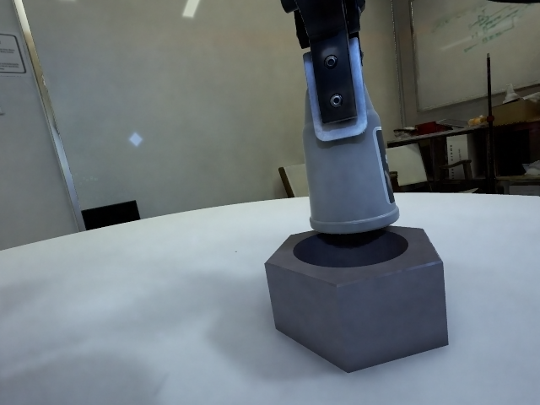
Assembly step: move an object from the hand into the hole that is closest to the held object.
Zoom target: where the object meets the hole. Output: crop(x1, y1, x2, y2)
crop(270, 110, 480, 320)
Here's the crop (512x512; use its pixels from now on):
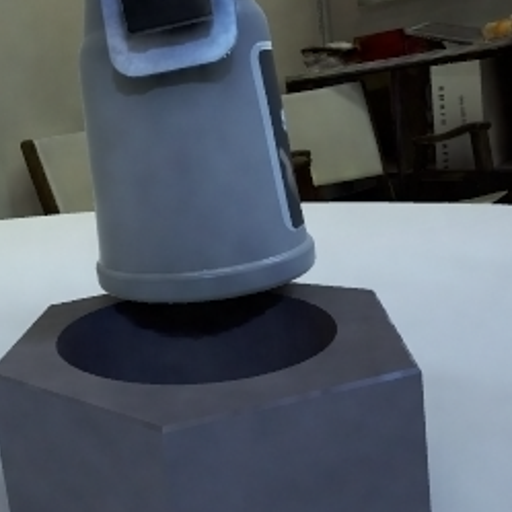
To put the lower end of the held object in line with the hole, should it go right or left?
left
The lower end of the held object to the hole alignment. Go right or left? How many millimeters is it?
4.1 mm left
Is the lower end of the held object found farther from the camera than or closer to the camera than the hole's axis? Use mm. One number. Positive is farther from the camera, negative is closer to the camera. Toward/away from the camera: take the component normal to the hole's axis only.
22.9
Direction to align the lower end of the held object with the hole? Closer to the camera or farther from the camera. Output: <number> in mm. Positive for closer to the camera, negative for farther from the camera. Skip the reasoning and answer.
22.9
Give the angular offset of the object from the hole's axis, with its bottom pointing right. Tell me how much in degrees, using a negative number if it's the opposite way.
2
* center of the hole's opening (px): (187, 328)
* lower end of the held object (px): (202, 272)
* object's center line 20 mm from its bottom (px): (189, 182)
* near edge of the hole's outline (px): (191, 384)
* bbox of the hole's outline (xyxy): [55, 289, 336, 384]
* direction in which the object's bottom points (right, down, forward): [0.19, 0.97, 0.14]
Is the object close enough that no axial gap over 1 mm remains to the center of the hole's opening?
no
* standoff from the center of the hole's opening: 4.3 mm
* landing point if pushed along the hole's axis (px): (204, 291)
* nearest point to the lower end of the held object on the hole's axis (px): (185, 306)
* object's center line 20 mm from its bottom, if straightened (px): (191, 182)
